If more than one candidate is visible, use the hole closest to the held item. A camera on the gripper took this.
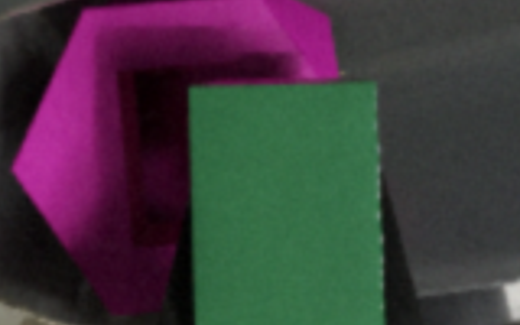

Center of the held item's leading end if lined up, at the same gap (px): (172, 171)
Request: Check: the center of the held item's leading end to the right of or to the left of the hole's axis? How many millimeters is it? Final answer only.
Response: 22 mm right
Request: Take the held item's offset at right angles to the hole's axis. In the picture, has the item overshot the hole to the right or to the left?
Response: It has overshot to the right.
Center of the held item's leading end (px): (288, 180)
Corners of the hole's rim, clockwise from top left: (116, 71), (236, 60), (253, 238), (132, 248)
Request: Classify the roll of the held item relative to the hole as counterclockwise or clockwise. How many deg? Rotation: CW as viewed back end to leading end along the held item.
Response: 4 deg clockwise
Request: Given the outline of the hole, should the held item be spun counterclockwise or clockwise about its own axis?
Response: Counterclockwise
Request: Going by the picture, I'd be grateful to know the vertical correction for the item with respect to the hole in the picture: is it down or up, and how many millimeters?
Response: Up, 1 mm
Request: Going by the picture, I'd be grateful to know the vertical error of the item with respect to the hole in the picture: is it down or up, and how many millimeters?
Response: Down, 1 mm
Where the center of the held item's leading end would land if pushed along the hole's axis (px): (284, 162)
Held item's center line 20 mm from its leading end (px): (286, 201)
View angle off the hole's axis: 10 deg
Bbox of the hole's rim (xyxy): [116, 60, 253, 248]
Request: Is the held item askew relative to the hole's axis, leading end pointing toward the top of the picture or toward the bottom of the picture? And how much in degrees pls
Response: 1 deg down
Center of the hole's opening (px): (184, 154)
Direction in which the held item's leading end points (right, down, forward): [0.13, 0.03, 0.99]
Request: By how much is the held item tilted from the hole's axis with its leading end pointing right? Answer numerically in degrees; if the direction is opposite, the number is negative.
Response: +3
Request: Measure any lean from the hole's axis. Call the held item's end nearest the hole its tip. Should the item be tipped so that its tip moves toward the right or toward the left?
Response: Its tip should move toward the left.
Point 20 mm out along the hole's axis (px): (173, 169)
